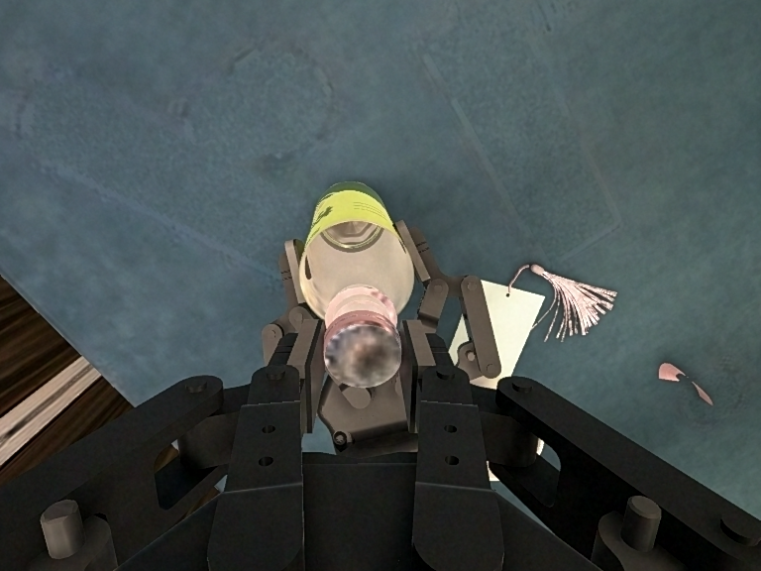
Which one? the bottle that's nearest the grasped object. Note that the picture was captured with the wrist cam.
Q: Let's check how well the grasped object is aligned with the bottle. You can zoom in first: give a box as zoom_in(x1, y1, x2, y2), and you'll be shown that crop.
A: zoom_in(290, 250, 470, 430)
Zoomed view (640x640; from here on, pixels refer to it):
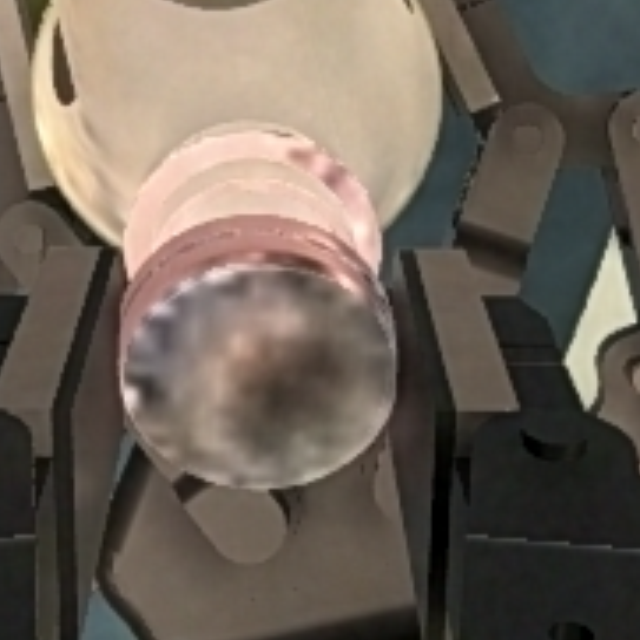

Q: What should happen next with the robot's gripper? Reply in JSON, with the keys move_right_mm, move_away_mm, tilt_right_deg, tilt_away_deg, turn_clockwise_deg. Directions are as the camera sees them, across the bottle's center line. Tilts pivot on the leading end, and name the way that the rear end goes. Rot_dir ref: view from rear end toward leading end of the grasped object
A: {"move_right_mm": -0.3, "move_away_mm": 3.9, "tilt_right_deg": 0, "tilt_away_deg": -5, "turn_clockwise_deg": 0}
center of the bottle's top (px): [255, 277]
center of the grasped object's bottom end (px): [255, 334]
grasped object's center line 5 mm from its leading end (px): [255, 361]
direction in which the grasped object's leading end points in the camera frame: [-0.03, -0.41, 0.91]
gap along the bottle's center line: 22 mm
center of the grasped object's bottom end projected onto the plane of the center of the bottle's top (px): [259, 247]
